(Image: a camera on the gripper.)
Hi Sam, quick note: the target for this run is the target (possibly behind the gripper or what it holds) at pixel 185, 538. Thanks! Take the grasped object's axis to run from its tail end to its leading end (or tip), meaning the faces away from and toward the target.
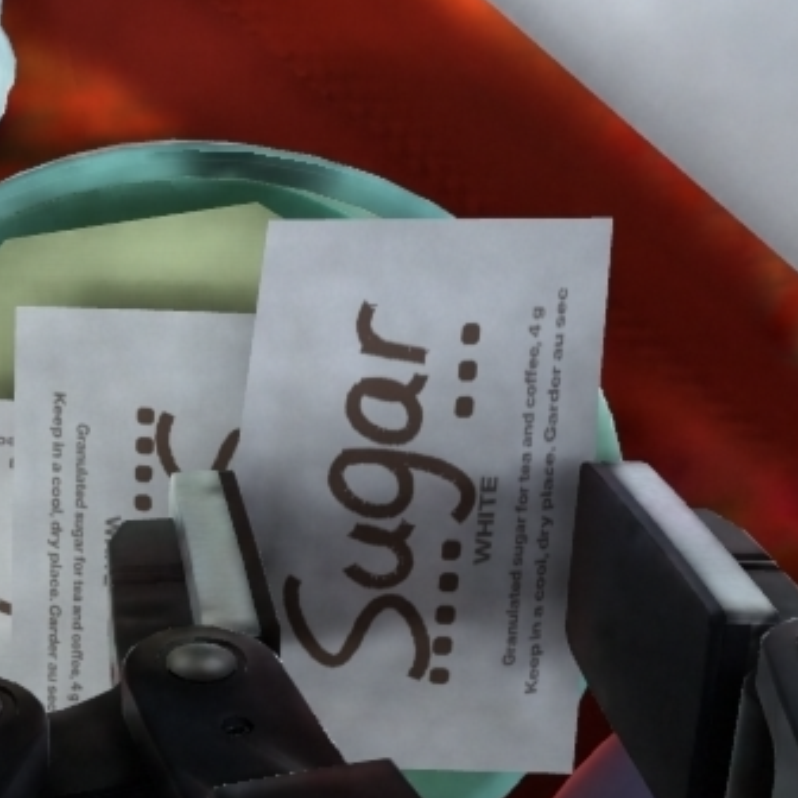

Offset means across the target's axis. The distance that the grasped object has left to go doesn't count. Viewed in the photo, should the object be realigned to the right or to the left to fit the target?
Left
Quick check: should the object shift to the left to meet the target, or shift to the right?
It should shift to the left.
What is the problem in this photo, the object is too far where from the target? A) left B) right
B
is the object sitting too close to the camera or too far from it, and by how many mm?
too close to the camera, 10 mm
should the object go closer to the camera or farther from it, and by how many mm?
farther from the camera, 10 mm
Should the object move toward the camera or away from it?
away
